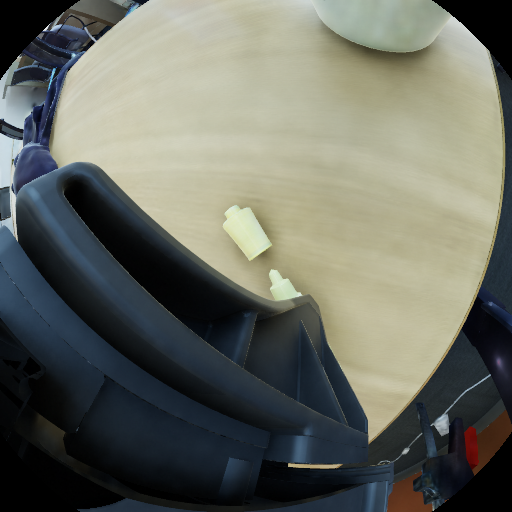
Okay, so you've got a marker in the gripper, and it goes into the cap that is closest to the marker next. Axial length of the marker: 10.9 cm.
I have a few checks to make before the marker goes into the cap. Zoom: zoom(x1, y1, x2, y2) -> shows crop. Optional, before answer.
zoom(220, 210, 320, 310)
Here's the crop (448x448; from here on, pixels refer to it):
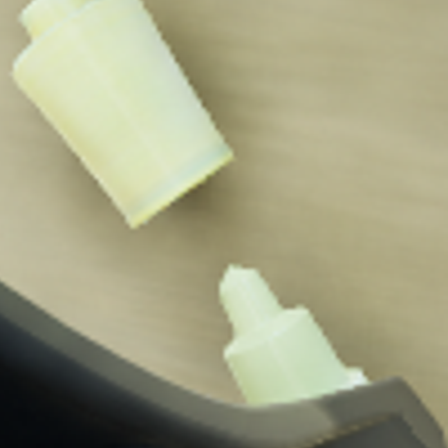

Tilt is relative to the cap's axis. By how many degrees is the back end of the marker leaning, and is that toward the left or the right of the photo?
5°, toward the left.

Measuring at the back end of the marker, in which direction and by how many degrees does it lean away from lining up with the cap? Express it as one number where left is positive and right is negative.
+5°
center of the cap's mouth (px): (184, 192)
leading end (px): (228, 266)
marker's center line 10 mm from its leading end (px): (268, 338)
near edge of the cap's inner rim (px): (184, 192)
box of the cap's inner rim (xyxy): [143, 164, 225, 221]
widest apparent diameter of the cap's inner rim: 101 px
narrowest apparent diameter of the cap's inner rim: 1 px
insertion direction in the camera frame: [-0.57, -0.82, 0.01]
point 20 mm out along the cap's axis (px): (274, 322)
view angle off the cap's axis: 89°
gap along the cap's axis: 10.4 mm
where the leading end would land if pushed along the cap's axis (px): (179, 195)
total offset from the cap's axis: 5.0 mm
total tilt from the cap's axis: 5°
